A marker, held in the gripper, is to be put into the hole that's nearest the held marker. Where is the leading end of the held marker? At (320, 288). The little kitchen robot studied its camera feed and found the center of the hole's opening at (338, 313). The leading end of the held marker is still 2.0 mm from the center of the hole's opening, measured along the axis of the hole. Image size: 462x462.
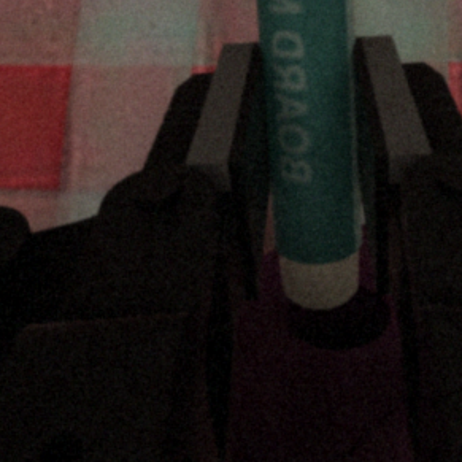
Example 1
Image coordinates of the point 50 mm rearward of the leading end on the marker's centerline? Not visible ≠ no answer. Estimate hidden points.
(306, 18)

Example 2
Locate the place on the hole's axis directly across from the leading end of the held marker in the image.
(337, 303)

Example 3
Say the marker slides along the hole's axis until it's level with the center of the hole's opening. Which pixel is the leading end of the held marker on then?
(321, 298)

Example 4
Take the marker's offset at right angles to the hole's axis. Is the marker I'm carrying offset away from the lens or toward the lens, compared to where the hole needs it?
It's offset away from the lens.

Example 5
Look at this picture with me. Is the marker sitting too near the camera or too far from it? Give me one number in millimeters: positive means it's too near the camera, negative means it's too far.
-4.8 mm

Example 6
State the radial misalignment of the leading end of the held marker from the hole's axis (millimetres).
5.6 mm
